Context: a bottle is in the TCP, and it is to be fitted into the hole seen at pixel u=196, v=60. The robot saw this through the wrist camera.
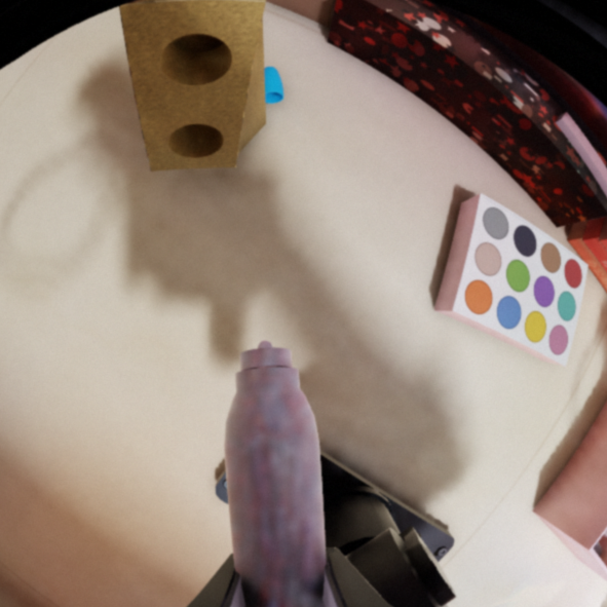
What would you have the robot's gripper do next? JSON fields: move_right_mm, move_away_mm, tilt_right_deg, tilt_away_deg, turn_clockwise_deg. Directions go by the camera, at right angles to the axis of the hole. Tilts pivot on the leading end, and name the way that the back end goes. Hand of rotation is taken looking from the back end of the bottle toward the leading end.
{"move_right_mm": -18.3, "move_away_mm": 4.0, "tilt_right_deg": 1, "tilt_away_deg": 5, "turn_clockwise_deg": 0}
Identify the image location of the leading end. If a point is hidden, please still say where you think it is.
(264, 340)
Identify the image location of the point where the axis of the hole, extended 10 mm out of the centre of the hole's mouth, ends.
(194, 75)
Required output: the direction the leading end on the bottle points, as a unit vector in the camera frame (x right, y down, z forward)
[-0.07, -0.99, 0.13]
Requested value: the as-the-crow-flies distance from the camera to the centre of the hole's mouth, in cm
15.4 cm
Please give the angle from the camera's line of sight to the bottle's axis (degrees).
77
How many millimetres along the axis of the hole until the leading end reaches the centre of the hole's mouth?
111.7 mm
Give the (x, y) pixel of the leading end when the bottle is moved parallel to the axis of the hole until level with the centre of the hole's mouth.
(244, 51)
